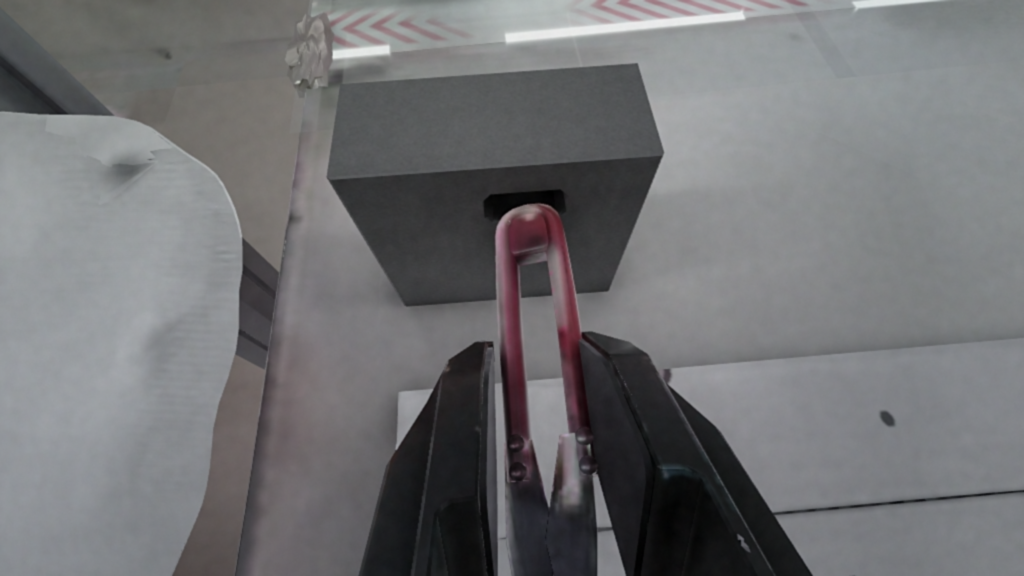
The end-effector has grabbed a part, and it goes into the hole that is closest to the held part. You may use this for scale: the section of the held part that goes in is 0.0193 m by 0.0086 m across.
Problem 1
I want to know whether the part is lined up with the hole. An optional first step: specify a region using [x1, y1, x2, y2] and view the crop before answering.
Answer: [390, 140, 770, 520]
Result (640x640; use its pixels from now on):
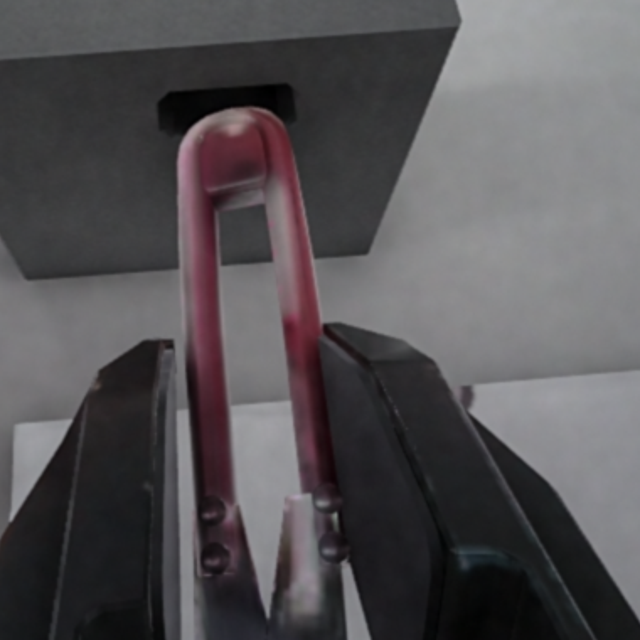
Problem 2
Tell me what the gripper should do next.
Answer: Turn the part 13° clockwise, as seen from its rear end. Then slide it straight in.
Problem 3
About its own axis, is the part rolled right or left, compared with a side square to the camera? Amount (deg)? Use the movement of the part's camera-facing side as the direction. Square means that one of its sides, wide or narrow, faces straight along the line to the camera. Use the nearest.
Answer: 10° left
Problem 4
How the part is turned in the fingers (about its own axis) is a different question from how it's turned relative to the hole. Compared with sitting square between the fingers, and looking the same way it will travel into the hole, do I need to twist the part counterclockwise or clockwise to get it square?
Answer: clockwise
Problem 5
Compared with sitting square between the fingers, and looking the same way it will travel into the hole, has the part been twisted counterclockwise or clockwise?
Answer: counterclockwise
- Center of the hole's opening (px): [228, 112]
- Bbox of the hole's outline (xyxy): [155, 83, 300, 139]
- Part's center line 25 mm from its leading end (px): [244, 247]
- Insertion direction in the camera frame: [-0.07, -0.89, 0.44]
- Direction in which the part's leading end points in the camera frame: [-0.06, -0.89, 0.46]
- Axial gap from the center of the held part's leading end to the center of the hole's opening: 0.0012 m
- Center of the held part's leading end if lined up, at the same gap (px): [228, 118]
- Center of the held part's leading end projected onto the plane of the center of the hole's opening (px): [231, 111]
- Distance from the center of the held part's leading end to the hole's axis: 0.0007 m
